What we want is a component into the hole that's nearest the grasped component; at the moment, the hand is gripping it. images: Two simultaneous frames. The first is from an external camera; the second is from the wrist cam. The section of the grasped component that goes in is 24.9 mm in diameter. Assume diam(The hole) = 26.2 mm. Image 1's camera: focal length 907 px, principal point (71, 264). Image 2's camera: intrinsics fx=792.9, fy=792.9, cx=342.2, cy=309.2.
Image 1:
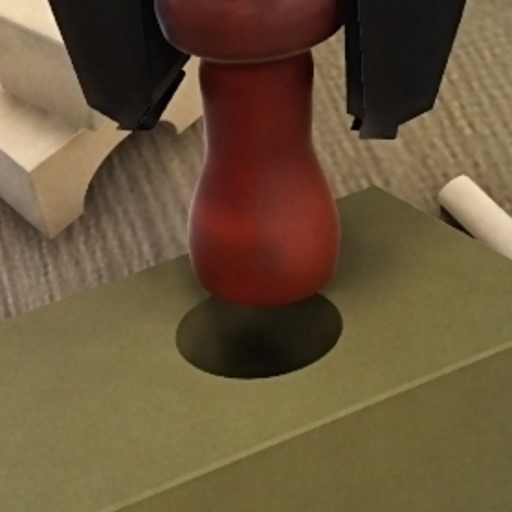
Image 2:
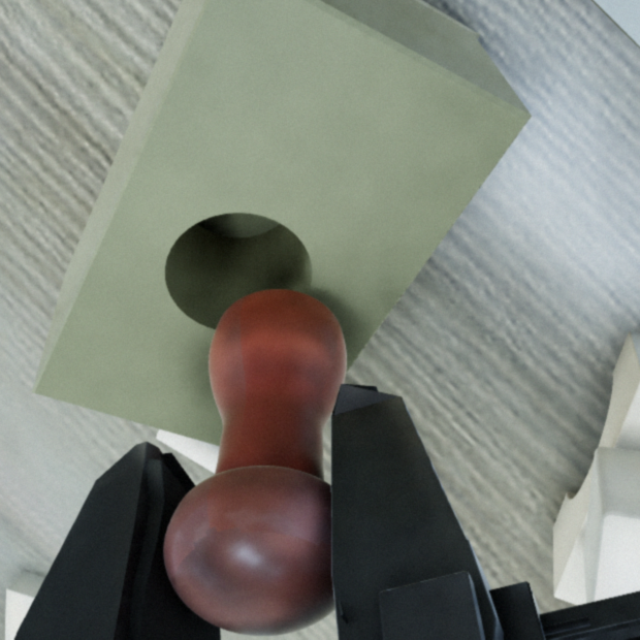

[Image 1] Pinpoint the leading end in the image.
(263, 267)
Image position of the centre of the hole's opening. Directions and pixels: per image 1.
(257, 327)
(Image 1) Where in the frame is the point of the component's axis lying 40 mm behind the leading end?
(254, 42)
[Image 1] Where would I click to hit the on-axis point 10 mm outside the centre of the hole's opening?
(249, 274)
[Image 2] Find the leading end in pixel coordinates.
(279, 337)
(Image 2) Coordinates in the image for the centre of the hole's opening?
(239, 276)
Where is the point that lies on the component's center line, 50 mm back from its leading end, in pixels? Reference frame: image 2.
(263, 567)
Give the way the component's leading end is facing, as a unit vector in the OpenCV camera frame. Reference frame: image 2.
[-0.02, -0.61, 0.79]
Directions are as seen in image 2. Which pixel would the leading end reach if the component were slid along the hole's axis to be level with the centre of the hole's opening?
(279, 330)
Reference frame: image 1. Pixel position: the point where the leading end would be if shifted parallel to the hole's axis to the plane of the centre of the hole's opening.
(265, 278)
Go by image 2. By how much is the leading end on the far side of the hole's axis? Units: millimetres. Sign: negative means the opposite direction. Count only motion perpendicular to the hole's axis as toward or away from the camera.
13.0
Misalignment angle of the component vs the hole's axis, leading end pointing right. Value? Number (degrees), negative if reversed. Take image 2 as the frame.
5
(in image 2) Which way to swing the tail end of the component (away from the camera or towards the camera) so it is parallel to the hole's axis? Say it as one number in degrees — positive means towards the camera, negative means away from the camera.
0
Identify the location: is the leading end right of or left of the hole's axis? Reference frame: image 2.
right
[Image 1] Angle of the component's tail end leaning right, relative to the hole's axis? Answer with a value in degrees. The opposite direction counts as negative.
4
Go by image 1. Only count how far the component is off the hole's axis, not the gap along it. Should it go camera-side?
Yes.
